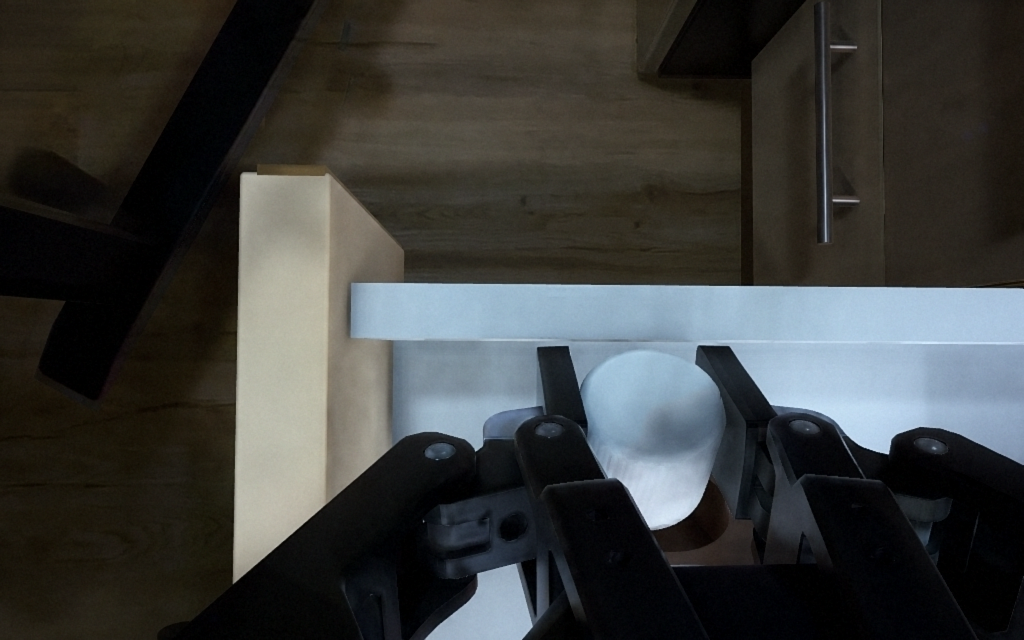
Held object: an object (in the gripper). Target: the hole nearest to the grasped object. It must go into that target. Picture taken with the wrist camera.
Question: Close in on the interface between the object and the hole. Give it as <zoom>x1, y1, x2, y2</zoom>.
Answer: <zoom>490, 270, 860, 640</zoom>
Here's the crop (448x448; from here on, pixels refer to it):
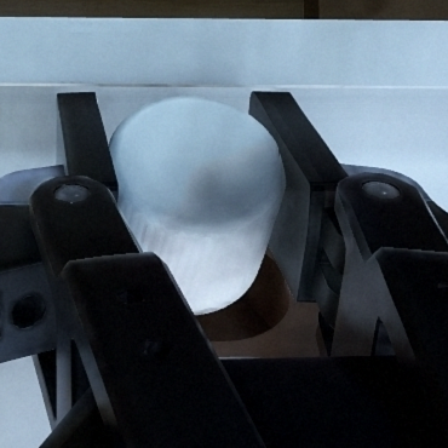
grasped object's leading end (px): (176, 239)
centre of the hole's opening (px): (203, 279)
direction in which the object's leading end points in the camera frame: [0.00, 0.73, 0.68]
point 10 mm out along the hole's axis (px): (208, 235)
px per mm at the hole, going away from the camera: 3.3
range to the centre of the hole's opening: 17.4 cm
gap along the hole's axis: 8 mm
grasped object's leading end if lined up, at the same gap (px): (207, 242)
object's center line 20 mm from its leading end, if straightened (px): (185, 144)
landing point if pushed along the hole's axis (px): (172, 277)
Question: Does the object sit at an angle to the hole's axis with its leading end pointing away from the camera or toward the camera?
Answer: away
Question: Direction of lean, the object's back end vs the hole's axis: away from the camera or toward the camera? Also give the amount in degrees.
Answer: toward, 18.2°
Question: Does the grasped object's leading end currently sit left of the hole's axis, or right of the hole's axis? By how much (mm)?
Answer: left, 6 mm
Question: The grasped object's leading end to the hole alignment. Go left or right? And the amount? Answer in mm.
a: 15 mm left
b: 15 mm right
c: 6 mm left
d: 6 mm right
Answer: d
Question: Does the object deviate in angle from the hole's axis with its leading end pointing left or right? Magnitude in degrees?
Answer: left, 3.4°
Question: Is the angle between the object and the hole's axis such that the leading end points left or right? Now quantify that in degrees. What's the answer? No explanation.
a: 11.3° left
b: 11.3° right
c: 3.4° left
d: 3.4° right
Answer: c
